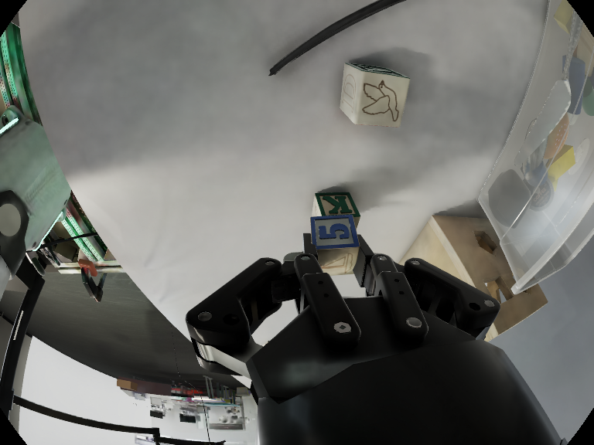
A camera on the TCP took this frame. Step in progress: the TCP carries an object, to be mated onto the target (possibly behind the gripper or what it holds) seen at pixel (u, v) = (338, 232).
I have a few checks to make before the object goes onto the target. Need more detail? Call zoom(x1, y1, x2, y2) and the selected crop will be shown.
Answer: zoom(270, 190, 370, 290)
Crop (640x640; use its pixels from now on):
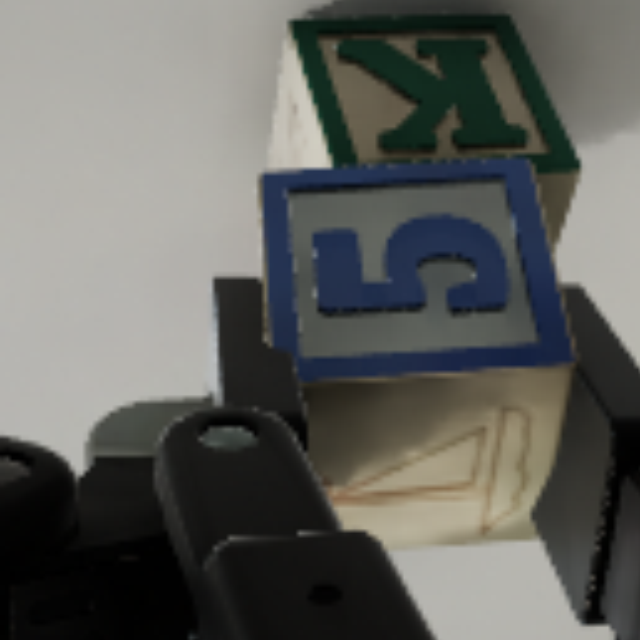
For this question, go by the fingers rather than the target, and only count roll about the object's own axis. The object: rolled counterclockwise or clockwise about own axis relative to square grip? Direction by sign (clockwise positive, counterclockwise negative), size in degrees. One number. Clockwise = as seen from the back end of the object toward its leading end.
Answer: -6
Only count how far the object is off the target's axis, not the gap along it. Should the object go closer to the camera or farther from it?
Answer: Farther
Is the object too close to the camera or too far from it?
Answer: Too close
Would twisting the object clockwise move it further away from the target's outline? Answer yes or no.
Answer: No
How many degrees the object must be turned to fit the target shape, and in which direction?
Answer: 8° clockwise
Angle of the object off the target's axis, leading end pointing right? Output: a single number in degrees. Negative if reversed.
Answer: 7
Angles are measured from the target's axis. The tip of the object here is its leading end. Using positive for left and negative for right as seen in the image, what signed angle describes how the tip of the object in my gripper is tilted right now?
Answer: -7°
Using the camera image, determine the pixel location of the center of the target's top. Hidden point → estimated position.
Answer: (440, 270)
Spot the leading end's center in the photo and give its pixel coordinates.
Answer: (391, 259)
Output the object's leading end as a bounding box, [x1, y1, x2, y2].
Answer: [256, 153, 531, 352]
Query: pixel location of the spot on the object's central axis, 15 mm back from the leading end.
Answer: (404, 361)
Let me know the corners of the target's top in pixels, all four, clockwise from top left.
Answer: (336, 182), (587, 168), (528, 344), (302, 363)
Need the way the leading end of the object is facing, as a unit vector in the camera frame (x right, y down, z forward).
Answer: [0.00, -0.71, 0.70]
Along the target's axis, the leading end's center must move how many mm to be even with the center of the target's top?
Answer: 2 mm
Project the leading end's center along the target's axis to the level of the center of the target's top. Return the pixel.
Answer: (386, 244)
